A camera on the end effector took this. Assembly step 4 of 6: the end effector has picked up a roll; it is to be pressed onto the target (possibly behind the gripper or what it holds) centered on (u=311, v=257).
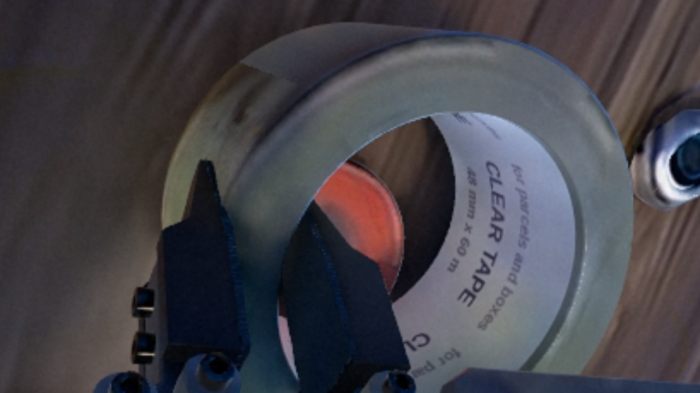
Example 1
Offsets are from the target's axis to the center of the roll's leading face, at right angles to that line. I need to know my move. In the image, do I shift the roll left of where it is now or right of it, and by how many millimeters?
Left of it, 10.4 mm

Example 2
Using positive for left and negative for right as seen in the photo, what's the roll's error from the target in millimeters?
-10.4 mm

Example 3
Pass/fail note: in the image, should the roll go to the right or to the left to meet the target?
To the left

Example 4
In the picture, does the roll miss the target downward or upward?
It misses upward in the picture.
